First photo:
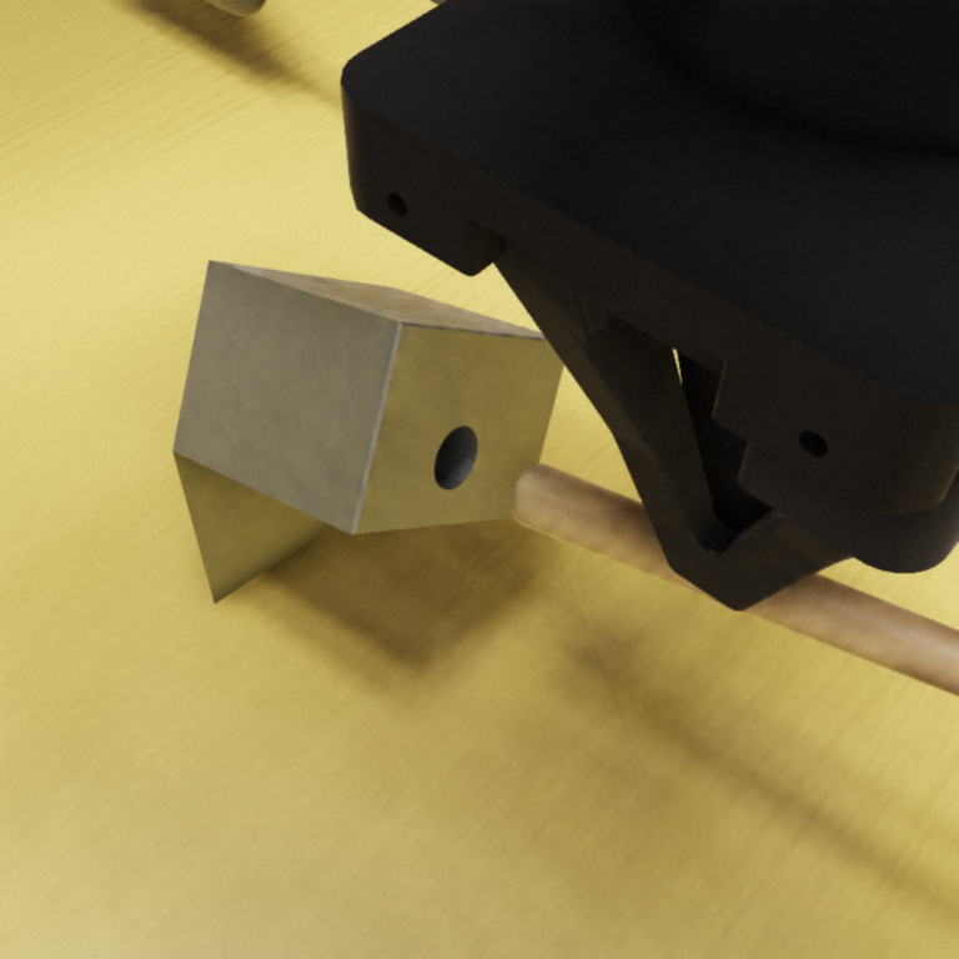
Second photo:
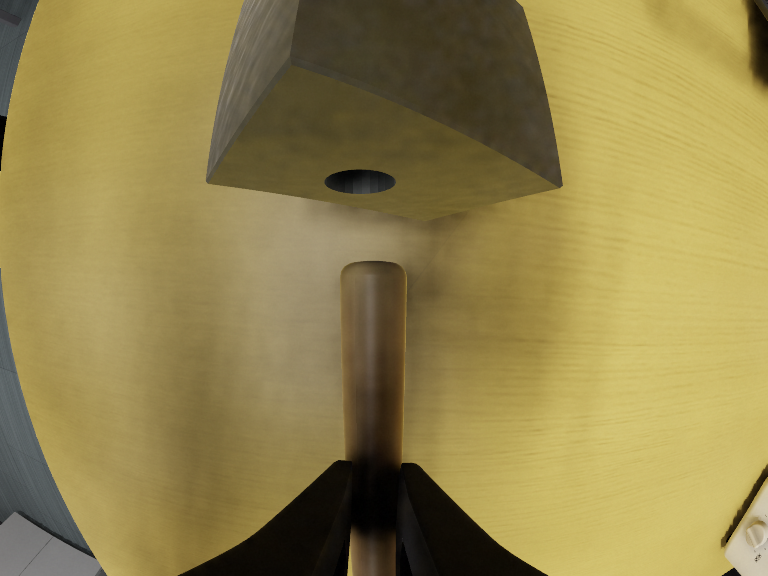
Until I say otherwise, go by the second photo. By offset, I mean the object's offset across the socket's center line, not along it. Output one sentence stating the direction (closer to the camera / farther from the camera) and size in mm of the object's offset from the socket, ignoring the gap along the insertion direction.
The object is 4.2 mm farther from the camera.

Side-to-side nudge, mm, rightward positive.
-2.4 mm

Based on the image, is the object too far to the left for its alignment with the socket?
No
